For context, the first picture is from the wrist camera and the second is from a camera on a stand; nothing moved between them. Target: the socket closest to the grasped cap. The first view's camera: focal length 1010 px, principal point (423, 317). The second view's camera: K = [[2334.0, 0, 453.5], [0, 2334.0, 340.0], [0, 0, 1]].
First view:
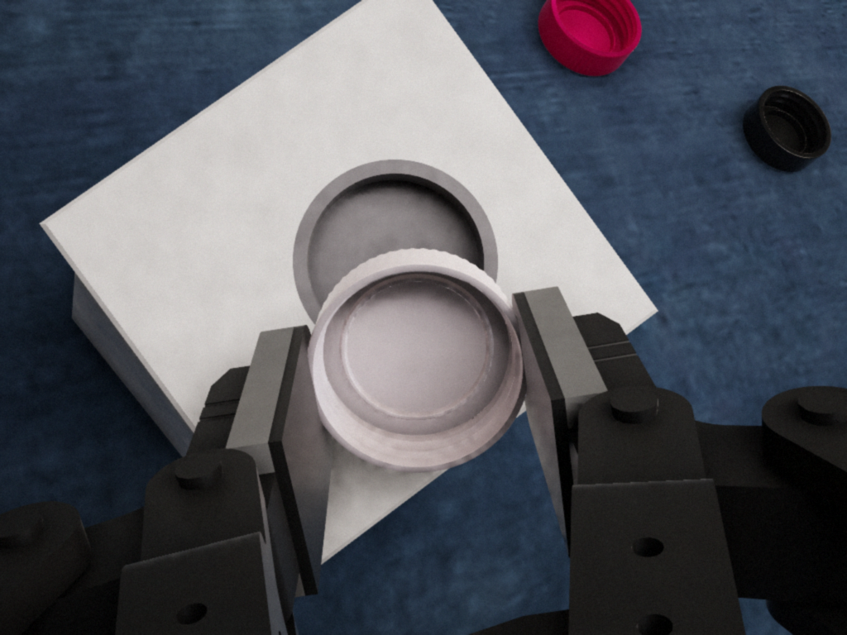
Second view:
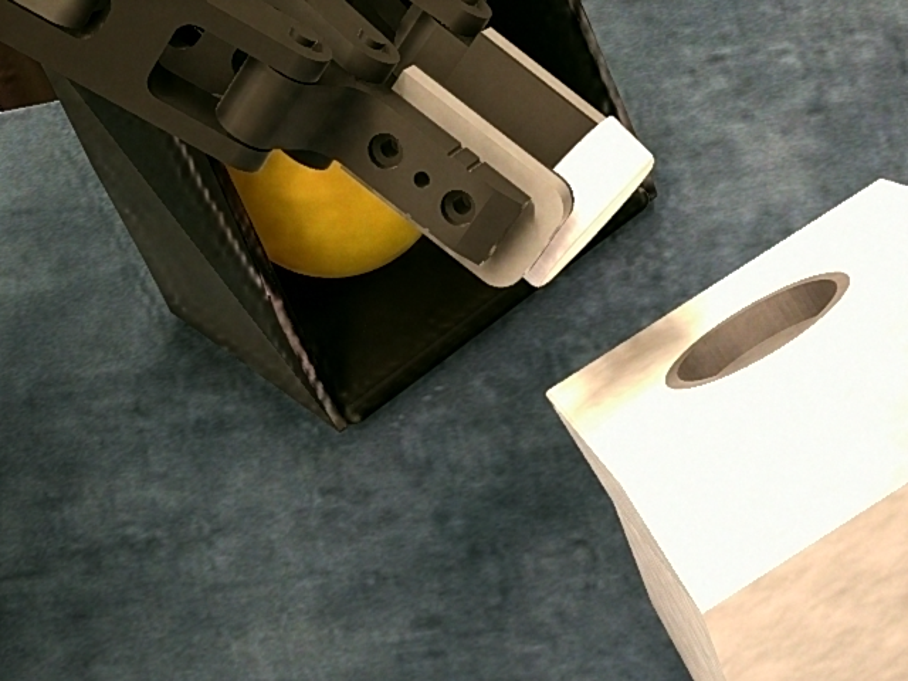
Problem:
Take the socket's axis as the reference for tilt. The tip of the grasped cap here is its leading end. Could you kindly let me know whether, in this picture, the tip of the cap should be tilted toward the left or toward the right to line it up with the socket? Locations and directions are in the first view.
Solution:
The tip should be tilted toward the left.

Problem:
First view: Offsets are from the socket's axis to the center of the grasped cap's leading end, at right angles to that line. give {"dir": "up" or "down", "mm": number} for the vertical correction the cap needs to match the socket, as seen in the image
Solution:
{"dir": "up", "mm": 16.1}

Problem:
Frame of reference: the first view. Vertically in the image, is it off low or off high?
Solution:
Low

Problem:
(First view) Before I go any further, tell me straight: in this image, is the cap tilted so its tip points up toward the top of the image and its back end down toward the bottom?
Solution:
Yes

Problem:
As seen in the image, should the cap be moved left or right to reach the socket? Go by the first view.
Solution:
Left
